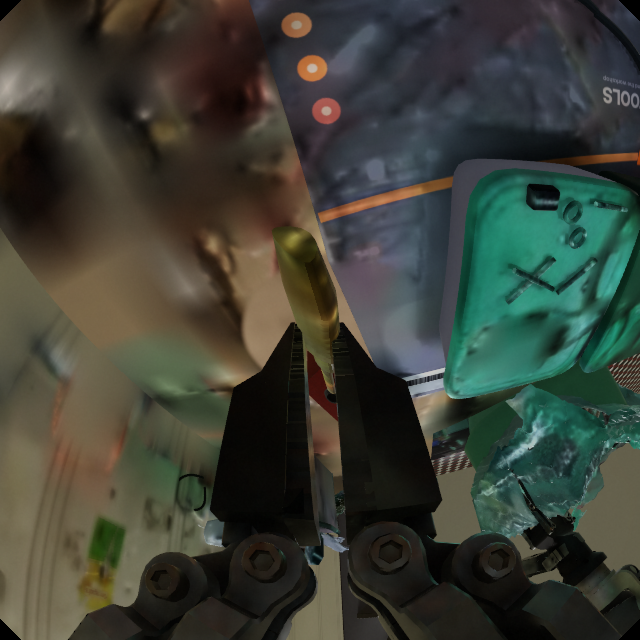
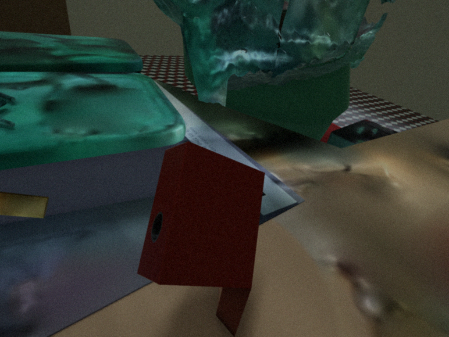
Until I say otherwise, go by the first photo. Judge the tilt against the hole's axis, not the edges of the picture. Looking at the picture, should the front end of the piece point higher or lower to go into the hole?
higher
